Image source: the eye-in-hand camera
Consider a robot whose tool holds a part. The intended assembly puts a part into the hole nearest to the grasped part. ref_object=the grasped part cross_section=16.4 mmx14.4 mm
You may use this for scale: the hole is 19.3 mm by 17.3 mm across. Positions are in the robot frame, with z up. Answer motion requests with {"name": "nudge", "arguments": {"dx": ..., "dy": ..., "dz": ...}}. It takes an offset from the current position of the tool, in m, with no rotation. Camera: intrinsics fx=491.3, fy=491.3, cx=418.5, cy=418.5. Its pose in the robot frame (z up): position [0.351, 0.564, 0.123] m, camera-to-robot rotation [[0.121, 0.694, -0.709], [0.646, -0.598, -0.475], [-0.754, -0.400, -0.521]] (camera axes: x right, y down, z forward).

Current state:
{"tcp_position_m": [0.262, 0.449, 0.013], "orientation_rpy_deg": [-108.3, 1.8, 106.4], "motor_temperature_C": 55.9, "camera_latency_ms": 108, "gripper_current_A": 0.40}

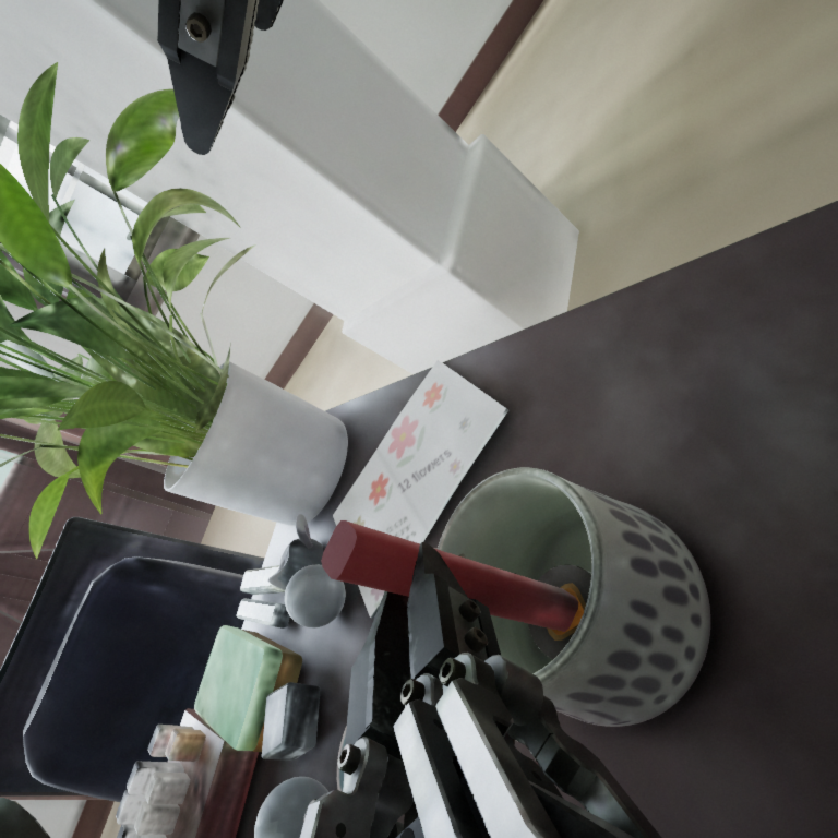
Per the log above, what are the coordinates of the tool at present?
[0.262, 0.449, 0.013]

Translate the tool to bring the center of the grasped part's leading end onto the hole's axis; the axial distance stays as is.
{"name": "nudge", "arguments": {"dx": -0.003, "dy": -0.005, "dz": 0.000}}

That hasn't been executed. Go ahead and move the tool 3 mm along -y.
{"name": "nudge", "arguments": {"dx": 0.000, "dy": -0.003, "dz": 0.000}}
